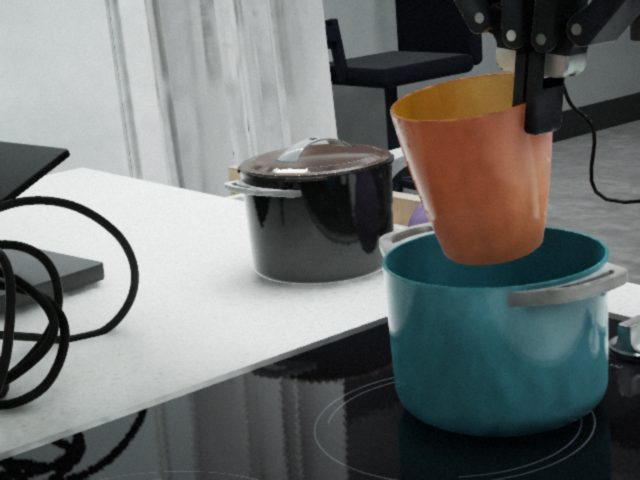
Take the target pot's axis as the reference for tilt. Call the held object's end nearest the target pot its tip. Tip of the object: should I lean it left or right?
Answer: Left.
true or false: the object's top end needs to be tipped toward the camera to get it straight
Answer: false
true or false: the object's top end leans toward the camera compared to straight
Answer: true
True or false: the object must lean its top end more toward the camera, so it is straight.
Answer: False
